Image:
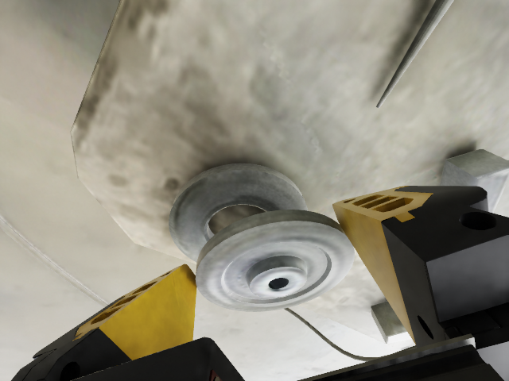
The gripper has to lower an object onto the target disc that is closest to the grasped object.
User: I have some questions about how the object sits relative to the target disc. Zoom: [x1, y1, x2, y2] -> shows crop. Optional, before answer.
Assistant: [130, 71, 440, 381]
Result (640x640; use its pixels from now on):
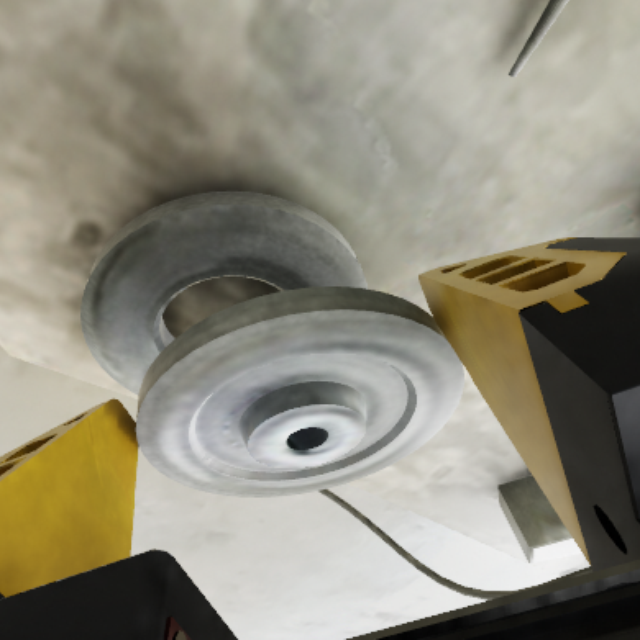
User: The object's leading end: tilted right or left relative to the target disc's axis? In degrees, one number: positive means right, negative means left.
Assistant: -2
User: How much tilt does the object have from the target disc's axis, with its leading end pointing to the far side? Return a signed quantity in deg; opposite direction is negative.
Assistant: -3
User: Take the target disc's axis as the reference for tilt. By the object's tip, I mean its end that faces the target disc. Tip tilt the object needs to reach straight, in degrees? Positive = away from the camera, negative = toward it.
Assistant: +3°
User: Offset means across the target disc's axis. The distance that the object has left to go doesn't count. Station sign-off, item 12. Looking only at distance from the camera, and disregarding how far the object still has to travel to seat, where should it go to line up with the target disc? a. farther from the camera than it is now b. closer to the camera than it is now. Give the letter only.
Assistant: b
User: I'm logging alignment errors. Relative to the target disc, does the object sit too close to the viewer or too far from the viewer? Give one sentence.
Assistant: It sits too far from the viewer.
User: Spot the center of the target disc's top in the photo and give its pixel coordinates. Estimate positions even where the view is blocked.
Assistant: [229, 333]
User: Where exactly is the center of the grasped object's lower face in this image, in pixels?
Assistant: [298, 399]
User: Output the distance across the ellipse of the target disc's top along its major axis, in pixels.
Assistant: 274 px
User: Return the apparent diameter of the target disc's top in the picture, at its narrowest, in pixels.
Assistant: 193 px
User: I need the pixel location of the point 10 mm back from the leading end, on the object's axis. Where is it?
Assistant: [305, 429]
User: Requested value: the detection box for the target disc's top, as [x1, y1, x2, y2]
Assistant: [89, 220, 362, 414]
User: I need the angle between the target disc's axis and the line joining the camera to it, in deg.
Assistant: 46 degrees
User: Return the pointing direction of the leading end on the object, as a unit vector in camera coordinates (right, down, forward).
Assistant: [-0.13, -0.62, 0.77]
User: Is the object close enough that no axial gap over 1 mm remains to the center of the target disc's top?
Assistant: no
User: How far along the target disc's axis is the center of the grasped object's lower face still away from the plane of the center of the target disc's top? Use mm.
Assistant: 24.9 mm
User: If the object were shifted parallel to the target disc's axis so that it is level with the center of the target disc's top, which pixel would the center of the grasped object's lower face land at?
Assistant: [286, 340]
